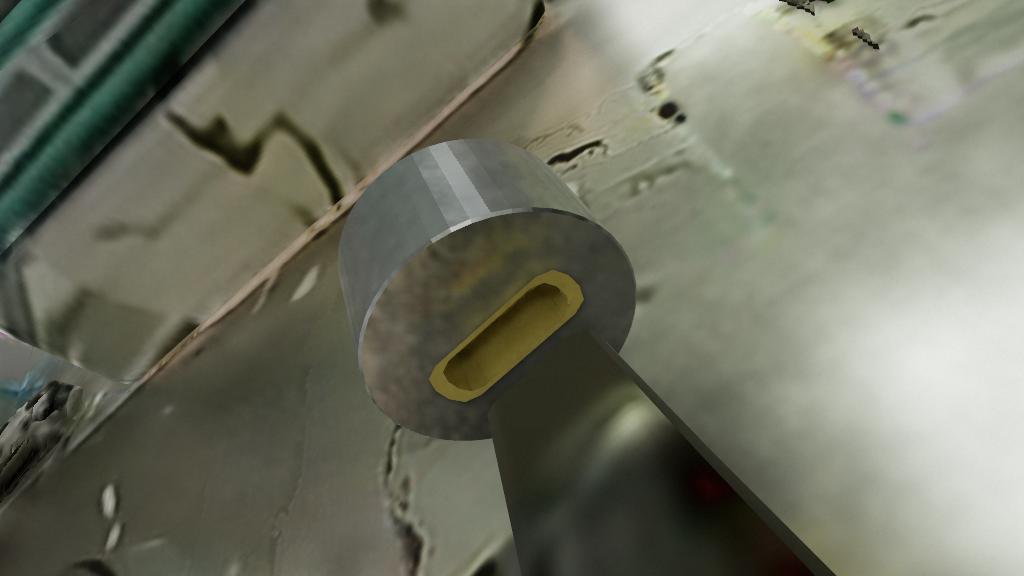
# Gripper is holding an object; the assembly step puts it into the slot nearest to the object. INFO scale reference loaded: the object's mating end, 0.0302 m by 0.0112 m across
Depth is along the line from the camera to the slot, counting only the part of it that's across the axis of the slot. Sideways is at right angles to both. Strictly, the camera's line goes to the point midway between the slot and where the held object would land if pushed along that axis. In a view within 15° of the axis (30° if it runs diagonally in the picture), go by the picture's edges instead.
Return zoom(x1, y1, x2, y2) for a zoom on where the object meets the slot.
zoom(330, 86, 820, 576)
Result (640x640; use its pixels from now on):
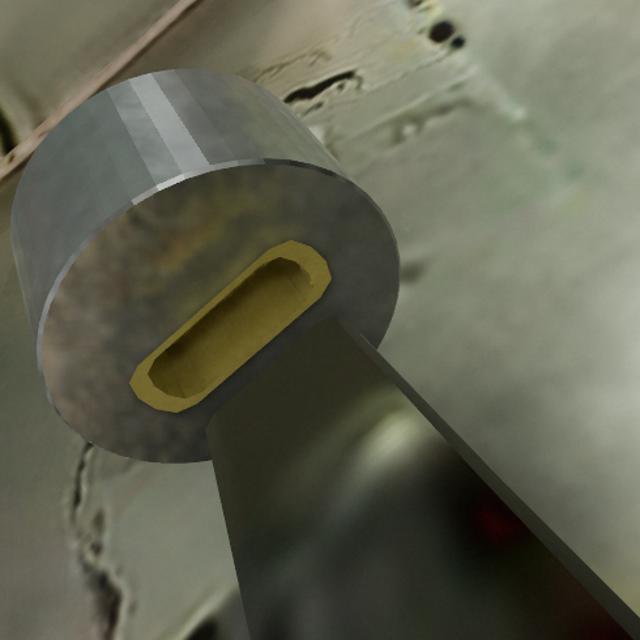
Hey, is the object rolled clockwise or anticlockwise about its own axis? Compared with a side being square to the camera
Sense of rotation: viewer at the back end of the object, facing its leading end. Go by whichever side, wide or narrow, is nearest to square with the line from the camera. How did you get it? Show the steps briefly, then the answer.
Across its leading end, its midline runs from [217, 447] to [354, 326]
Square to the camera, that would run from [201, 431] to [367, 344]
So it's rolled about 18° anticlockwise
Final answer: anticlockwise
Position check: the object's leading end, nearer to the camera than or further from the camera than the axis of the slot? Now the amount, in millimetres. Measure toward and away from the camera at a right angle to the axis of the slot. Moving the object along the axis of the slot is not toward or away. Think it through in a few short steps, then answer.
Leading end at [284, 387], slot at [231, 330]
Gap along the axis ≈ 17.0 mm
Pushed straight in, it lands at [246, 318]
Its miss has a component of 3.1 px nearer to the camera
Scale that way ≈ 4.36 px/mm
Offset = 3.1 / 4.36 = 0.7 mm
Final answer: nearer, 0.7 mm
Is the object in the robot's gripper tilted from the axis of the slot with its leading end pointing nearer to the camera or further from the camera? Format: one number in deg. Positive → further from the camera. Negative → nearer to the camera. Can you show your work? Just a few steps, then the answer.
If it were straight, the object would be seen about 49° from end-on
It's seen about 40° from end-on
Its back end leans 49 - 40 = 9° nearer to the camera, so its leading end points further from the camera
Final answer: +9
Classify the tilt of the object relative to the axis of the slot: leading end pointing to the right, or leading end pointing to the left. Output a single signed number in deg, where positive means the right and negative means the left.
+1
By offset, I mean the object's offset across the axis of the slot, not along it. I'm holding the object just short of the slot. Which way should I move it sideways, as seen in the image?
Left.
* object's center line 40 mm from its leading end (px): [397, 602]
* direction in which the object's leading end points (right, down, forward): [-0.26, -0.45, 0.85]
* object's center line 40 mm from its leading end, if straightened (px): [416, 626]
